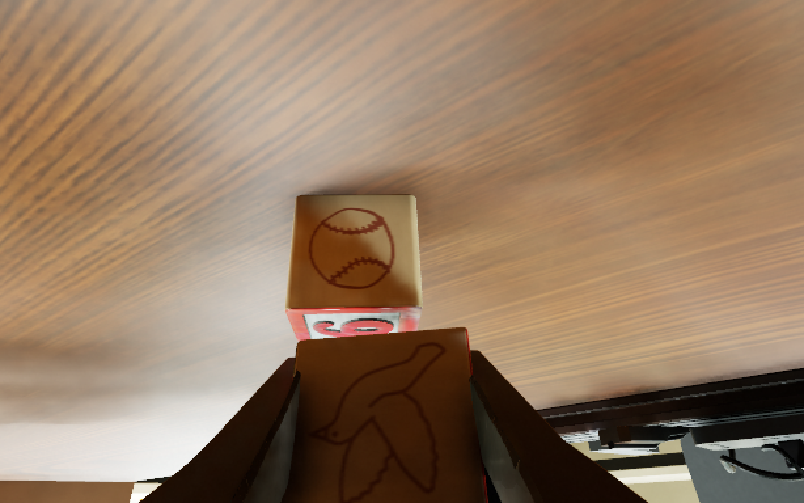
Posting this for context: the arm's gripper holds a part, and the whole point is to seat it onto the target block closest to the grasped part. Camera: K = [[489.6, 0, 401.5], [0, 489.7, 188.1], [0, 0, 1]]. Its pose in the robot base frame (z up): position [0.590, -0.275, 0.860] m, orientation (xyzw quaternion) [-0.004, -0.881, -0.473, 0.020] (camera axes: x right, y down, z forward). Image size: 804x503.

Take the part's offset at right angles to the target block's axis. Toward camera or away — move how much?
15.8 mm away from the camera.

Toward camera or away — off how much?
15.8 mm toward the camera.

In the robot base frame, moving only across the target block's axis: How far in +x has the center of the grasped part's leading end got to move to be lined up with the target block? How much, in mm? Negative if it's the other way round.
+8.5

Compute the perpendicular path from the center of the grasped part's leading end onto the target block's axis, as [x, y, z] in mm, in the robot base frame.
[8.5, 15.5, 0.0]

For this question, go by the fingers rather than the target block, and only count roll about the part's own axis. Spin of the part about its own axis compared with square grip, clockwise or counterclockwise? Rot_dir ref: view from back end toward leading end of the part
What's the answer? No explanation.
counterclockwise

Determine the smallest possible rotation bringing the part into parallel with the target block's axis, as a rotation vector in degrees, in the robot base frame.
[-7, -1, 0]

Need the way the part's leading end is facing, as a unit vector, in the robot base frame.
[-0.01, 0.12, -0.99]

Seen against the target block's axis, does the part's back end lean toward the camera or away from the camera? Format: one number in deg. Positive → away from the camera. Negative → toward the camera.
-7

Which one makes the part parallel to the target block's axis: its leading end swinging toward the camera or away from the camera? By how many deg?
toward, 7 degrees

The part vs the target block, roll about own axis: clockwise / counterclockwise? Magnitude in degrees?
counterclockwise, 10 degrees

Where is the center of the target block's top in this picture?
[355, 330]

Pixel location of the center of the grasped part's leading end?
[392, 361]

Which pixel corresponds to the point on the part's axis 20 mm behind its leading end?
[393, 475]

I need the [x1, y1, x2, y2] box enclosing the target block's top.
[282, 306, 424, 348]

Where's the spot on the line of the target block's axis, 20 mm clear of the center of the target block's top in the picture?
[354, 421]

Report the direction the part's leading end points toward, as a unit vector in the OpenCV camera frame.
[-0.03, -0.76, 0.65]

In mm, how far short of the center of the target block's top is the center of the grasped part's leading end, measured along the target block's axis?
11.4 mm

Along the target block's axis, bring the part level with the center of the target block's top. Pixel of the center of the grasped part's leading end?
[390, 305]

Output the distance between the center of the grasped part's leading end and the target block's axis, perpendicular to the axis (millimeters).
17.6 mm
